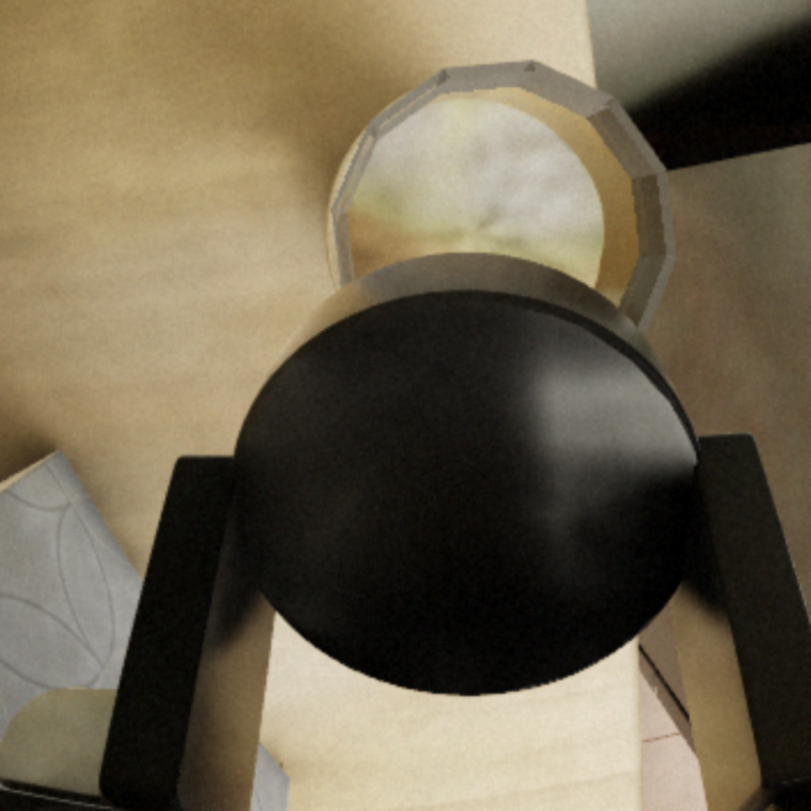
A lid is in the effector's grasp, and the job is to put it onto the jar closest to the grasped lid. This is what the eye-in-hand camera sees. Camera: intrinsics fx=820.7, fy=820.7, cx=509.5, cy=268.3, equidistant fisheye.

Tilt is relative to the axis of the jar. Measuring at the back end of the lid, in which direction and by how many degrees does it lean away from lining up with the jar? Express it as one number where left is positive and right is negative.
+7°
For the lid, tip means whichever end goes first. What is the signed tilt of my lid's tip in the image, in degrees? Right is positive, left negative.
7°
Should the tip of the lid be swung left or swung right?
It should be swung left.
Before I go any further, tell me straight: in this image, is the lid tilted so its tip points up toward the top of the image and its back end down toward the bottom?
Yes
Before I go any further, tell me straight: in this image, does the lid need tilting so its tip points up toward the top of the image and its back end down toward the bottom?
No
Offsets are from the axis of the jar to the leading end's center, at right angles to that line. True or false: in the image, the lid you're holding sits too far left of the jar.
True
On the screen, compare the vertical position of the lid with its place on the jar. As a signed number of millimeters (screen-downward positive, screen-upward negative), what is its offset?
+25.7 mm
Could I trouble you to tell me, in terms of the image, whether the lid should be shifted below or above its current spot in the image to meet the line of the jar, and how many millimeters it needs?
Above, 25.7 mm
